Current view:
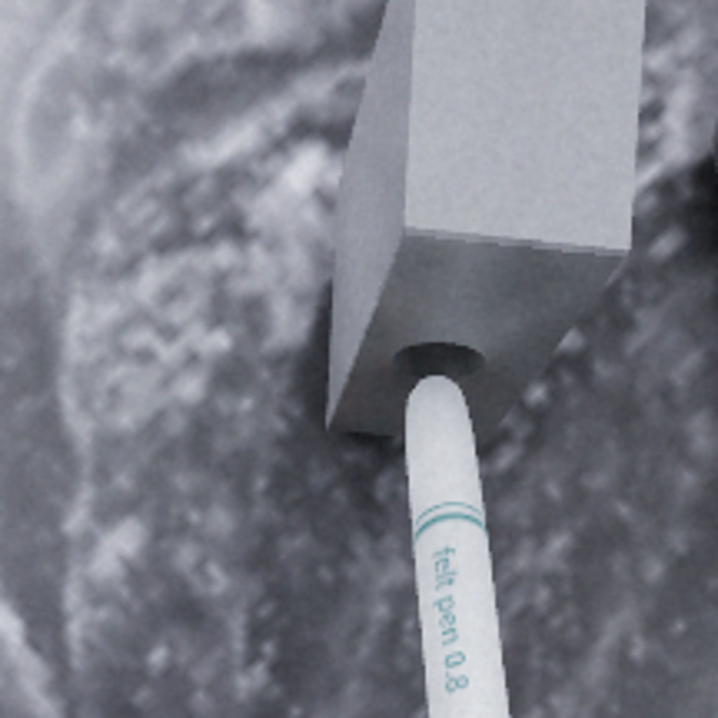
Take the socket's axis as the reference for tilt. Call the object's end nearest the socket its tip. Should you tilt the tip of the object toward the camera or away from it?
toward
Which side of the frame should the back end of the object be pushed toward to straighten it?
Left
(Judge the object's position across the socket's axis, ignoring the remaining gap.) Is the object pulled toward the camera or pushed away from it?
pushed
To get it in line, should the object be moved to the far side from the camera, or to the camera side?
To the camera side, 3 mm.
